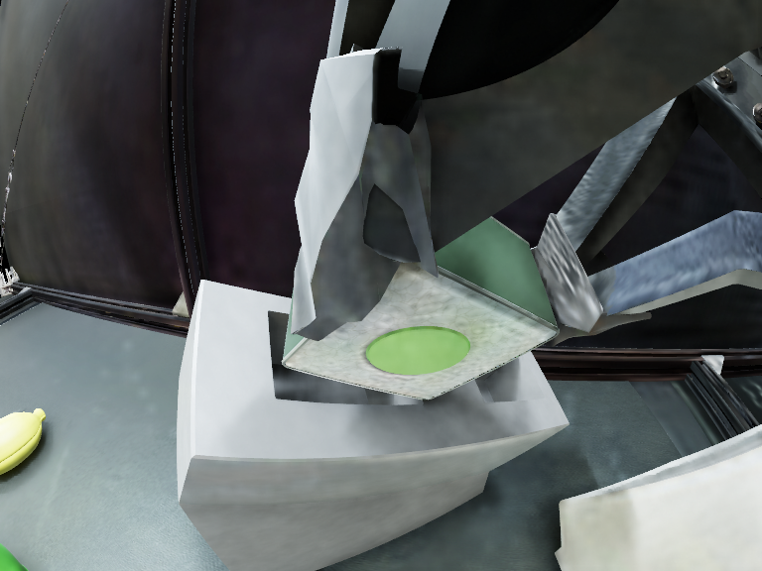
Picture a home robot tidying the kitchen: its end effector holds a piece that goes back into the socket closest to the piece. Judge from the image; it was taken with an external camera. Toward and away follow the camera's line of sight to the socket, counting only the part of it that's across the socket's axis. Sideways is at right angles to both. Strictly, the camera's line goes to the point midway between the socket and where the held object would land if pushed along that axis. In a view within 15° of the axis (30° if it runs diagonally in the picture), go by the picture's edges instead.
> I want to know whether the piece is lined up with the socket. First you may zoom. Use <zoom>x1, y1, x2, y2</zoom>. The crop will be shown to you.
<zoom>210, 80, 550, 420</zoom>
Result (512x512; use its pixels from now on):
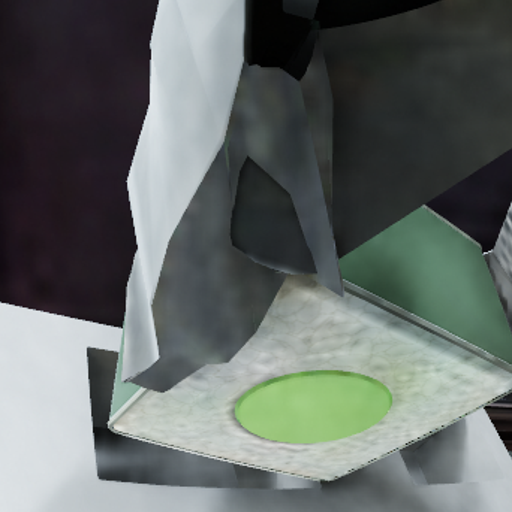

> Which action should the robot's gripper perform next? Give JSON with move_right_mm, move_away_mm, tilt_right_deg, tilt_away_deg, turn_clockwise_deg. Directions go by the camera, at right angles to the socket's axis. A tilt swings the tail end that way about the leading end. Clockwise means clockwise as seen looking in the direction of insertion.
{"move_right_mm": 0.3, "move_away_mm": 0.8, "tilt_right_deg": -9, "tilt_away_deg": 8, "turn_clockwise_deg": -9}

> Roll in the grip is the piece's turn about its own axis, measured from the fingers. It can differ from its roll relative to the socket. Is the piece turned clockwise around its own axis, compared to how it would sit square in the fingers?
Yes
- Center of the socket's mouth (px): (207, 422)
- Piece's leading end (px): (228, 395)
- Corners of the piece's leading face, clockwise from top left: (123, 297), (317, 368), (326, 483), (103, 430)
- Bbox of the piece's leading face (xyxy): [103, 297, 326, 483]
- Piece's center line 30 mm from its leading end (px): (367, 289)
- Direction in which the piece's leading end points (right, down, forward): [-0.57, 0.51, 0.65]
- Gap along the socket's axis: 8.0 mm
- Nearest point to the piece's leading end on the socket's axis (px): (231, 394)
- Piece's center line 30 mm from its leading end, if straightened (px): (349, 250)
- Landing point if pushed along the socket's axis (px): (204, 423)
